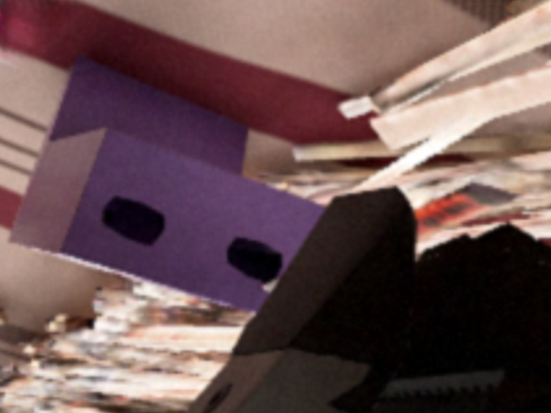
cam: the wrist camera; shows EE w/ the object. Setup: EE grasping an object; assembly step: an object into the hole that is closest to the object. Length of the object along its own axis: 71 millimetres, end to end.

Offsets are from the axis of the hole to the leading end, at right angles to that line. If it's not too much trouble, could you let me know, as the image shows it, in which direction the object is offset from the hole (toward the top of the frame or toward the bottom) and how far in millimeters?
Toward the bottom of the frame, 4.8 mm
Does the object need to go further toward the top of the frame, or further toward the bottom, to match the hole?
Further toward the top
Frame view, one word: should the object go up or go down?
up
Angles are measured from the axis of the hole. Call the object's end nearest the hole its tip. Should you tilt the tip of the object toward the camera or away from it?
toward
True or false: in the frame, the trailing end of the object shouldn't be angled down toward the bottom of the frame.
False
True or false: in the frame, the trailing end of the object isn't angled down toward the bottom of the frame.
True
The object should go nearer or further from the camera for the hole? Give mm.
Nearer, 5.7 mm.
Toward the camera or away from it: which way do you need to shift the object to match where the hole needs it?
Toward
